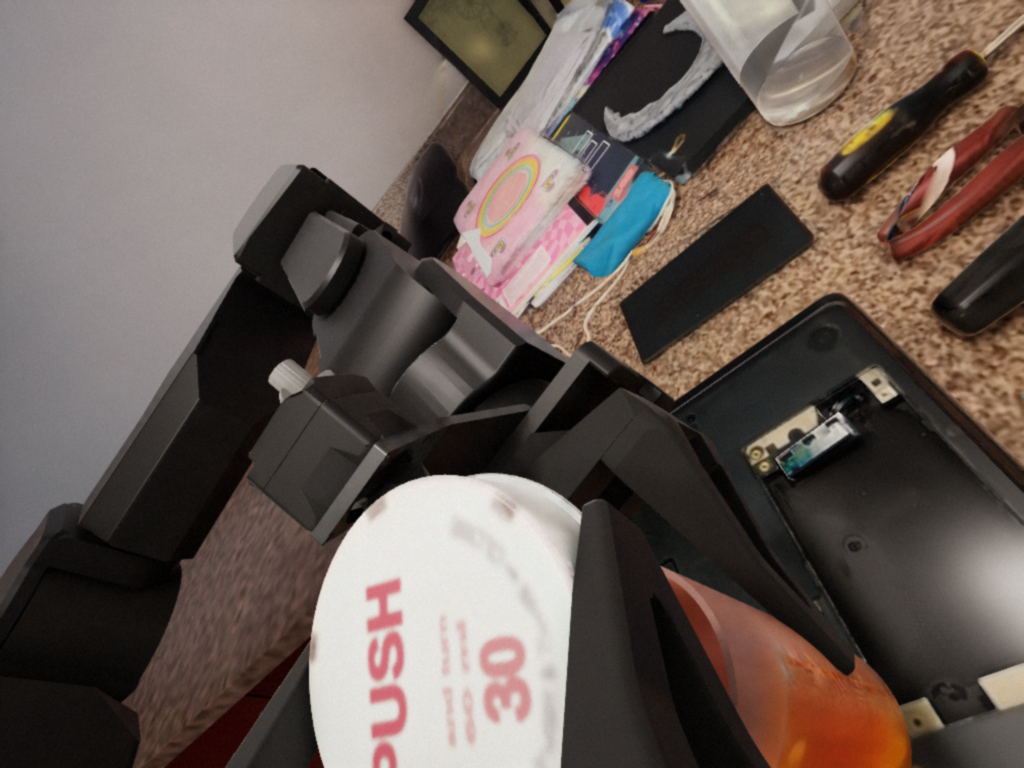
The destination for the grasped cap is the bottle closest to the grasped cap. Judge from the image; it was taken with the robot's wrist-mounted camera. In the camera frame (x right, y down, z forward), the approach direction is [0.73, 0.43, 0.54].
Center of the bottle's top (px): (623, 682)
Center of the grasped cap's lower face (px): (483, 648)
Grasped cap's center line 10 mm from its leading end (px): (444, 658)
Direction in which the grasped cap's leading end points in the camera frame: [0.56, 0.23, 0.79]
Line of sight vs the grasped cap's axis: 38°
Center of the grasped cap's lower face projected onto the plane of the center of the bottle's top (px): (622, 679)
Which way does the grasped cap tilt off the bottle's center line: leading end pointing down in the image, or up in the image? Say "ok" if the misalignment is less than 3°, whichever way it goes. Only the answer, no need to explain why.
Up
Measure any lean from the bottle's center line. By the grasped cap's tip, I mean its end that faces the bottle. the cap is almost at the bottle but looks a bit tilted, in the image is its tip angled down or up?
its tip is angled up.
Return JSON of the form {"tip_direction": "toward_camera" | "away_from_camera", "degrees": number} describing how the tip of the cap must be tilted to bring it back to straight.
{"tip_direction": "toward_camera", "degrees": 15}
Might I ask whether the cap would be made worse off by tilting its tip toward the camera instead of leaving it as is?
No
